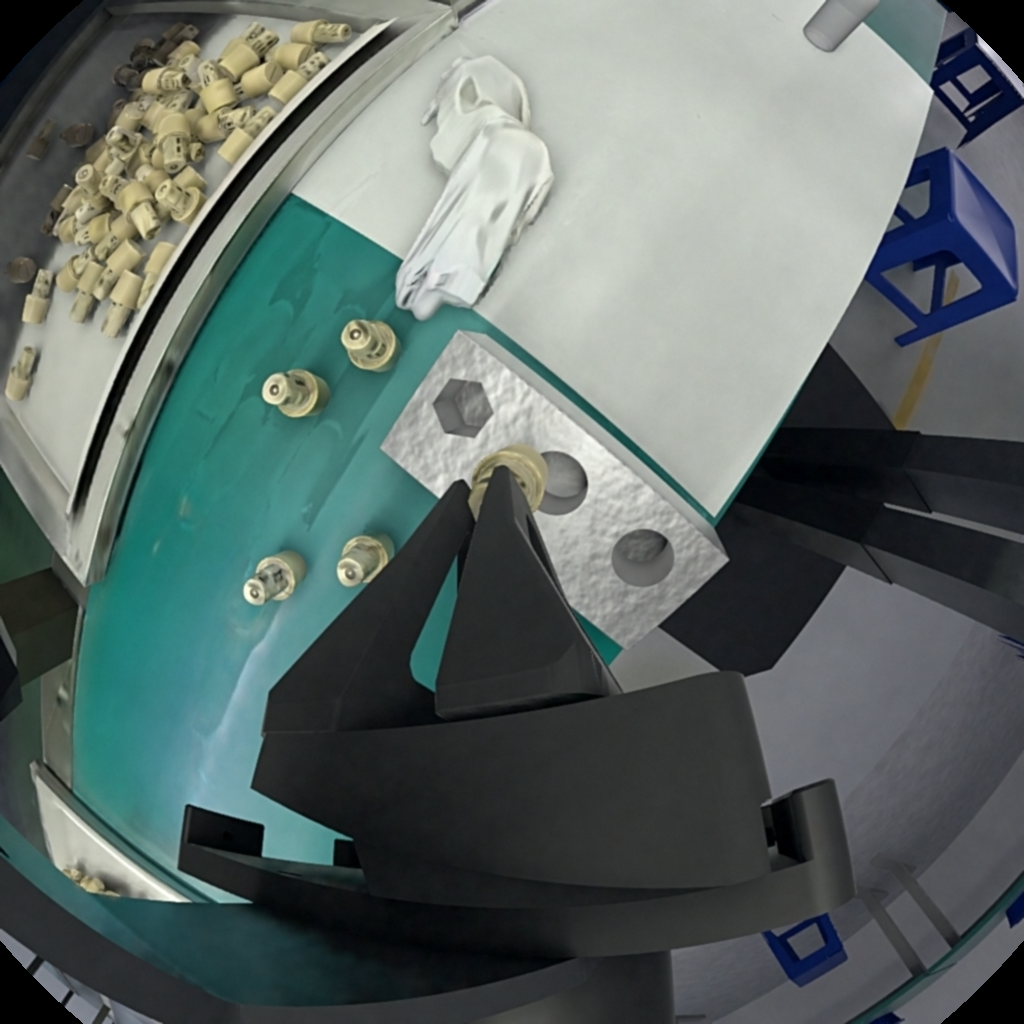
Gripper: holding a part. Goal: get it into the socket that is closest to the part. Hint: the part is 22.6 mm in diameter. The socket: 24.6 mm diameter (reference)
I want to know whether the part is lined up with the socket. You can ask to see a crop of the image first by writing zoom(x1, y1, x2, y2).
zoom(440, 360, 670, 590)
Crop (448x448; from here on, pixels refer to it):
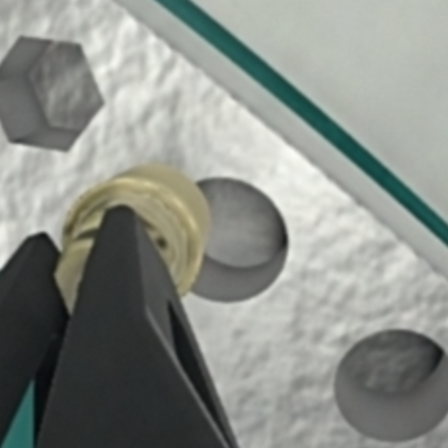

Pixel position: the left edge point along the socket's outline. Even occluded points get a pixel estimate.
(158, 237)

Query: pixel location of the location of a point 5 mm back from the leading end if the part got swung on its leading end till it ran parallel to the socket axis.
(148, 225)

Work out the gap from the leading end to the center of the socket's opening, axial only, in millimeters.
10 mm

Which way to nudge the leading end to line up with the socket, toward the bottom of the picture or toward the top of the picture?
Down

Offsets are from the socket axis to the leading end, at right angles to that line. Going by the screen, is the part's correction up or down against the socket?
The correction is down on the screen.

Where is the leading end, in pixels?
(154, 218)

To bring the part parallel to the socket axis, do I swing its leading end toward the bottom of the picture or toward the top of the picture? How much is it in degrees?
Down, 1°

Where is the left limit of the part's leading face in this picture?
(99, 215)

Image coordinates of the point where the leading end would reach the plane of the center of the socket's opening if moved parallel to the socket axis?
(166, 206)

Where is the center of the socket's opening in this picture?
(223, 241)

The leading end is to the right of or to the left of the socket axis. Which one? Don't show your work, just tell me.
Left

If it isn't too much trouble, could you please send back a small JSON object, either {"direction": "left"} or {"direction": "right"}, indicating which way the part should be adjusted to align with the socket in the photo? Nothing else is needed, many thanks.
{"direction": "right"}

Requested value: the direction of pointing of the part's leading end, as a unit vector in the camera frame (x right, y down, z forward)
[0.22, -0.33, 0.92]
